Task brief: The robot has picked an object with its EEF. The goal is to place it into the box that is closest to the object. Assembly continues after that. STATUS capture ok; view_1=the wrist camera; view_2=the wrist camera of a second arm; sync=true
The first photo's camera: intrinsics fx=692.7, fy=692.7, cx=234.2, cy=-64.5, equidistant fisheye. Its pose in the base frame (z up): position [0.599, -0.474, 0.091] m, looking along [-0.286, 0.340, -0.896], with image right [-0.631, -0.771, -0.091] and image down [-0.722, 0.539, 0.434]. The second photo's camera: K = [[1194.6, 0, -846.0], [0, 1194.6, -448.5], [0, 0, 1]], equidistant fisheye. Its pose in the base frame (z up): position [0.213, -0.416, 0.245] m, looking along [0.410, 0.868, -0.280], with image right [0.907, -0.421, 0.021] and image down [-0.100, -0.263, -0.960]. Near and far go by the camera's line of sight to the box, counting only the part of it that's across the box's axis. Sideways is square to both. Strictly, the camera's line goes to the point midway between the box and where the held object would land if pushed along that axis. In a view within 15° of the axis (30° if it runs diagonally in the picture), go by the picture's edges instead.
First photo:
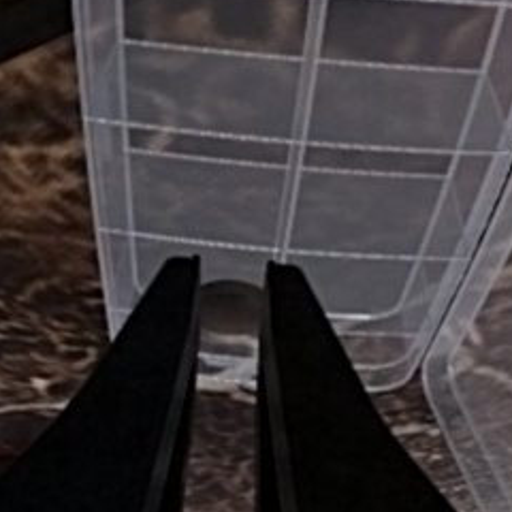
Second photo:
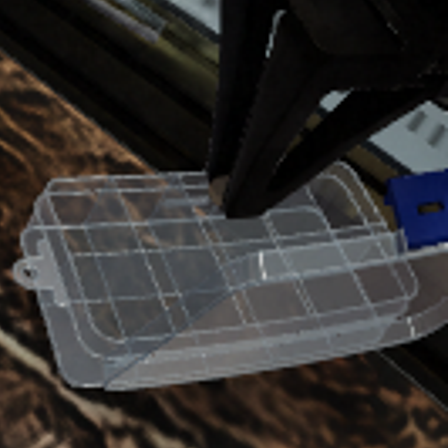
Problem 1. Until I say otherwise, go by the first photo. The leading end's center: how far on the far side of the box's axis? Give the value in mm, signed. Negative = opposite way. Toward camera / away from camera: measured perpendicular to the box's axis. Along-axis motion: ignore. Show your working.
The first photo: leading end at [232, 295], box at [191, 191]
The second photo: leading end at [223, 198], box at [224, 206]
Let g be the gap along the axis, d the offset away from the first photo's camera, and s the offset to the right in the first photo
s ≈ 8.4 mm
In the first photo it looks 14.7 mm out along the axis: 0.74 g + 0.67 d - 0.04 s = 14.7
In the second photo it looks 1.6 mm out along the axis: 0.83 g - 0.39 d - 0.4 s = 1.6
Solving: g = 10.9 mm, d = 10.4 mm
Final answer: +10.4
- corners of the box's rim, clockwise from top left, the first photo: [88, 120], [300, 144], [283, 249], [99, 227]
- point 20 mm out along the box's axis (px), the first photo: [170, 299]
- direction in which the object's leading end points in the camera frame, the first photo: [0.07, -0.44, 0.89]
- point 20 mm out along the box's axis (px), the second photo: [255, 153]
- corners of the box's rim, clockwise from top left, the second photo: [177, 174], [236, 170], [271, 238], [211, 244]
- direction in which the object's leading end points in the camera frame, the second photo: [-0.01, 0.95, 0.30]
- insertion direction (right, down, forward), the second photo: [-0.02, 0.96, 0.28]
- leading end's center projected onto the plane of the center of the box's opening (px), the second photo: [205, 226]
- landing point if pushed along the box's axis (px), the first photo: [238, 241]
